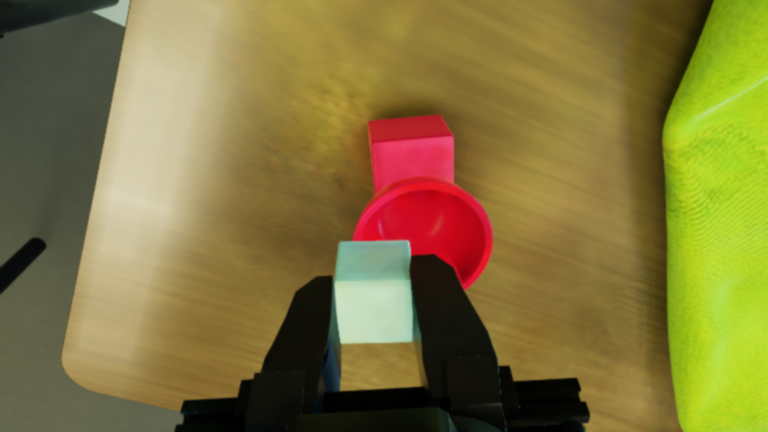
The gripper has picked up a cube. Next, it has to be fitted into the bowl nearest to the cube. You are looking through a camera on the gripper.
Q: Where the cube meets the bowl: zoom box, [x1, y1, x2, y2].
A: [210, 22, 620, 432]
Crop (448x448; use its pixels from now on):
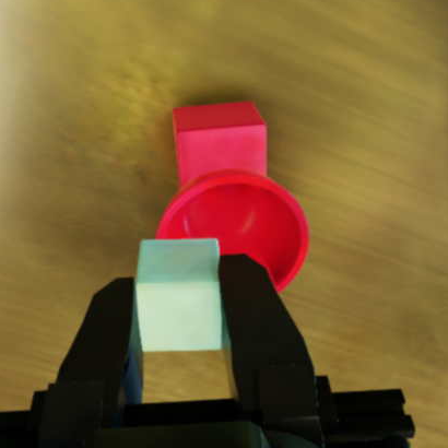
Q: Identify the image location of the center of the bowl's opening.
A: (233, 246)
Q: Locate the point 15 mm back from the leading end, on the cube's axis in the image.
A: (180, 300)
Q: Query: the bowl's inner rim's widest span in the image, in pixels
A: 139
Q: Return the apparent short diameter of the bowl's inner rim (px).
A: 118
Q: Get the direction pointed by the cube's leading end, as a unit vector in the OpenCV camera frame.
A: [-0.01, -0.46, 0.89]
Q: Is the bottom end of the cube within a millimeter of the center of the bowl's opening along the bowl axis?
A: yes
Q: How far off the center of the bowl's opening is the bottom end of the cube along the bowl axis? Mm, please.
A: 0.9 mm
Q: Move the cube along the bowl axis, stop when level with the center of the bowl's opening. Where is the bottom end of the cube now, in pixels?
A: (180, 269)
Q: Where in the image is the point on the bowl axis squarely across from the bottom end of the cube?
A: (233, 248)
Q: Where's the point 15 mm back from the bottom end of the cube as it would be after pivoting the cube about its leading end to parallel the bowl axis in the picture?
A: (183, 299)
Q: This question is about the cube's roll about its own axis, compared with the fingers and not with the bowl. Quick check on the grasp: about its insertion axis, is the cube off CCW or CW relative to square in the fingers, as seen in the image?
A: CW
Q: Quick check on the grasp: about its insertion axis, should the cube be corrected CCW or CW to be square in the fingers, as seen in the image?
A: CCW
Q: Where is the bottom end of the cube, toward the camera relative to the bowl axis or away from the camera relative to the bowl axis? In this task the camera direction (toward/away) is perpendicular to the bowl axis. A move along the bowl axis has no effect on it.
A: away
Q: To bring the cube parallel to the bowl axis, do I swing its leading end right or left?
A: left
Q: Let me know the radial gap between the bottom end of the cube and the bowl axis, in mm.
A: 17.8
